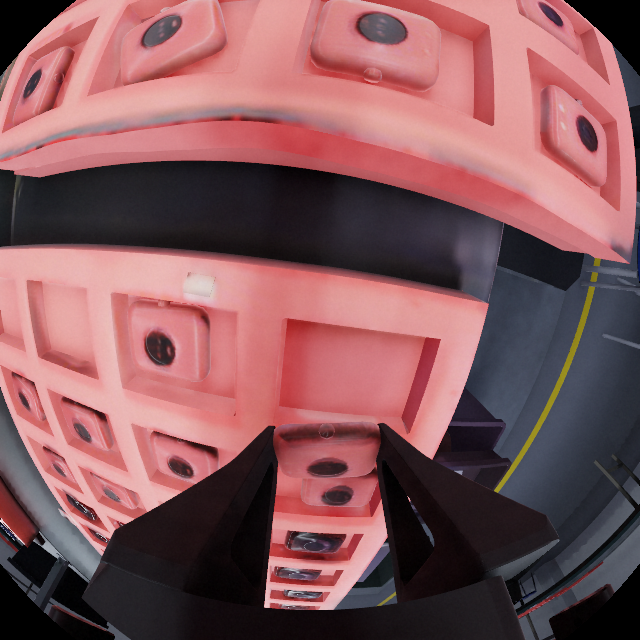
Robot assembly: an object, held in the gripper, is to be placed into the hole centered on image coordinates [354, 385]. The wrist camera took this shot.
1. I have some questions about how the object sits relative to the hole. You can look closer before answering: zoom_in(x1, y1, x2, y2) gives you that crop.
zoom_in(130, 240, 520, 630)
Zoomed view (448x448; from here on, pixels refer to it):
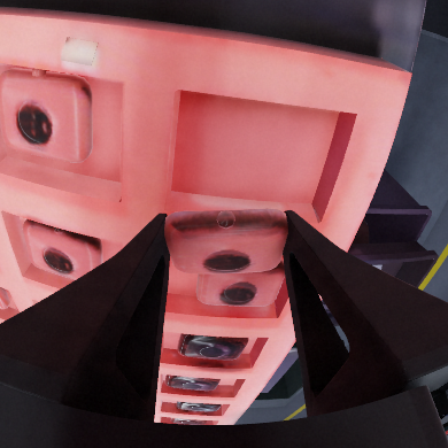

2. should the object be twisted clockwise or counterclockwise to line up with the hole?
clockwise

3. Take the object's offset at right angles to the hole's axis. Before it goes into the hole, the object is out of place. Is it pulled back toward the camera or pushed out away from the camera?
Pushed out

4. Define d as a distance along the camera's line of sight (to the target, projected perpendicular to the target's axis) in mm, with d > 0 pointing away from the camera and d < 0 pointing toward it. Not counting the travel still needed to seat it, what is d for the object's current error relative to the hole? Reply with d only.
23

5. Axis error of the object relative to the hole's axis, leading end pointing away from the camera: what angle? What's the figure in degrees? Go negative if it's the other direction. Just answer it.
-16

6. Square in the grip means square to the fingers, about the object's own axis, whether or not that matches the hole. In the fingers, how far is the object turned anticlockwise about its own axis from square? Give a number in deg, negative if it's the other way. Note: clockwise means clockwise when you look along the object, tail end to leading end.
1

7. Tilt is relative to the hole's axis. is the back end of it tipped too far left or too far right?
left

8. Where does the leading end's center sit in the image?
[226, 235]

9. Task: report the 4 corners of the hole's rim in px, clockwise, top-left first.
[174, 88], [357, 112], [320, 223], [163, 210]

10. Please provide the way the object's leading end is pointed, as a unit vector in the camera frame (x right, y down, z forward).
[-0.01, -0.54, 0.84]

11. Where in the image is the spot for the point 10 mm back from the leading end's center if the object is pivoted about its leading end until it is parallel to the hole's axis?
[226, 254]

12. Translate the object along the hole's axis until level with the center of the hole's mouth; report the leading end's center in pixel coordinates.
[225, 222]
